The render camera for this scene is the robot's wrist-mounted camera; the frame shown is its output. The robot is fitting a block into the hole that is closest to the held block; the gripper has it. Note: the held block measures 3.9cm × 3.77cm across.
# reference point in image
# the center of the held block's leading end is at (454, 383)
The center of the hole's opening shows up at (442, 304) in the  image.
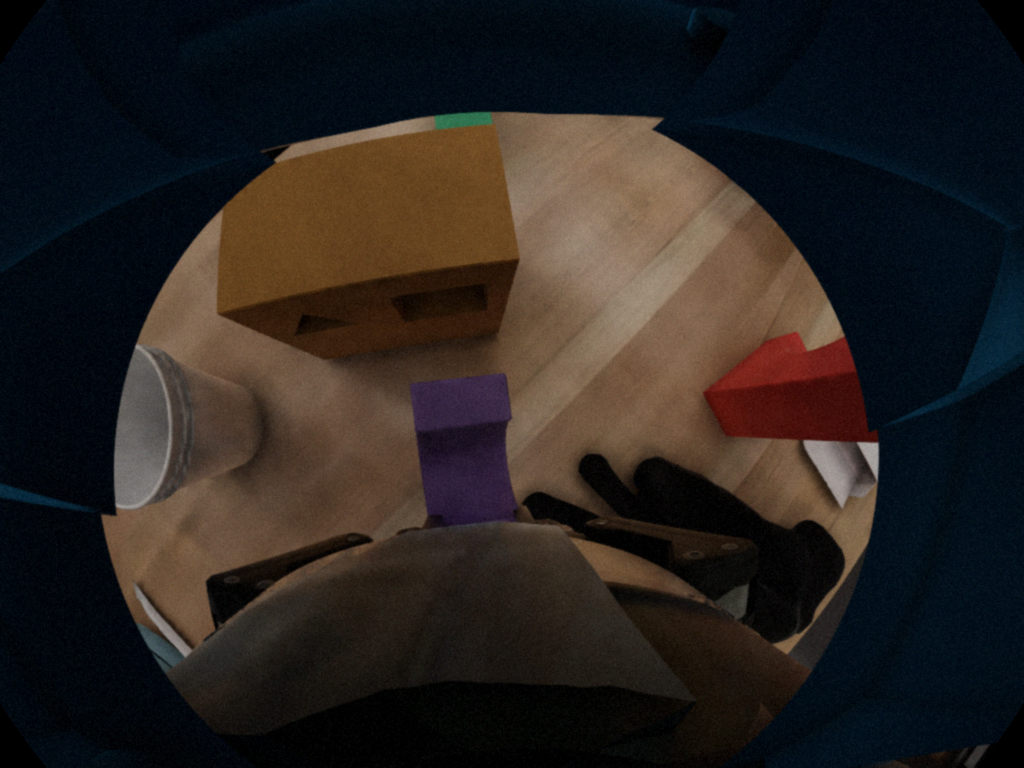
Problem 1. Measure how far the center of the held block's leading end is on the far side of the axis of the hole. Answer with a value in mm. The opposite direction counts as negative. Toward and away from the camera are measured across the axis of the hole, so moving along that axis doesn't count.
5.9

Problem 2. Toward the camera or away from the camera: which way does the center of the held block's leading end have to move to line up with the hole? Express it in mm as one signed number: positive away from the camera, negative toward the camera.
-5.9

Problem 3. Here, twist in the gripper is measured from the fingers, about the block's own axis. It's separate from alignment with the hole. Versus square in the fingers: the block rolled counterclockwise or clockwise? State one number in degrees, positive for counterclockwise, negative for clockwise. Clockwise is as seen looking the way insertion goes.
-8

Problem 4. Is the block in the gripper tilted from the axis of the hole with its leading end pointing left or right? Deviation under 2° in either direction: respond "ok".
ok

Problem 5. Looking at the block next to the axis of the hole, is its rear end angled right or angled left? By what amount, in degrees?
Left, 1°

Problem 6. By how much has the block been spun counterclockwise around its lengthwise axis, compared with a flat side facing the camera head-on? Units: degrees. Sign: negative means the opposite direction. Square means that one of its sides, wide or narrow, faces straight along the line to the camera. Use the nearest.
-6

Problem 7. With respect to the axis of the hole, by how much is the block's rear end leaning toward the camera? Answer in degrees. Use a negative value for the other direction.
0

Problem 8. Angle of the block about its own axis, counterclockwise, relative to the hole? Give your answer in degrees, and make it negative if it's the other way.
-8

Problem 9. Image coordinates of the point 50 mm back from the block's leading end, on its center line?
(469, 498)

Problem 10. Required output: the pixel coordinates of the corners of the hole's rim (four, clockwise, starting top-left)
(388, 297), (490, 282), (486, 310), (405, 322)

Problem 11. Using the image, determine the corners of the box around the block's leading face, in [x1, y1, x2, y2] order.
[409, 372, 506, 391]

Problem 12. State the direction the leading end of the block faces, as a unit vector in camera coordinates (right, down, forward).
[-0.13, -0.99, 0.08]

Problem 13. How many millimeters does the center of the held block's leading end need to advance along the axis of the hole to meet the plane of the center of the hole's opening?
33.4 mm

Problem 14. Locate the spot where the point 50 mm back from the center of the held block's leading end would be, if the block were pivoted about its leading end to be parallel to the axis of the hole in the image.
(472, 498)

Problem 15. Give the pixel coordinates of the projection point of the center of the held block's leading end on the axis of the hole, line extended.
(452, 381)

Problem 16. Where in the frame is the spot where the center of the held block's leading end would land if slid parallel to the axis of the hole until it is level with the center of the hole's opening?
(444, 307)
